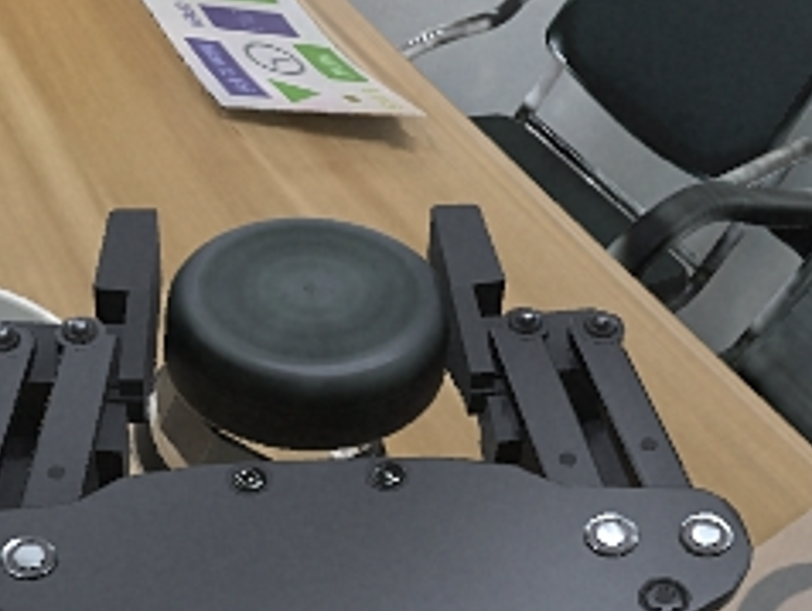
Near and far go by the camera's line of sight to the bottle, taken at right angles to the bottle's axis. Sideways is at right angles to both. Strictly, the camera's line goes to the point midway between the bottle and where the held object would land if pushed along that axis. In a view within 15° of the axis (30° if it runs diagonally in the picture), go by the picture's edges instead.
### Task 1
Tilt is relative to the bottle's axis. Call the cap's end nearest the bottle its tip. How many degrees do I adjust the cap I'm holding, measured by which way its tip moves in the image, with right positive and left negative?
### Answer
-18°
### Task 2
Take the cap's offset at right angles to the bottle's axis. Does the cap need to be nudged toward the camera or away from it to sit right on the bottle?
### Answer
Away from it
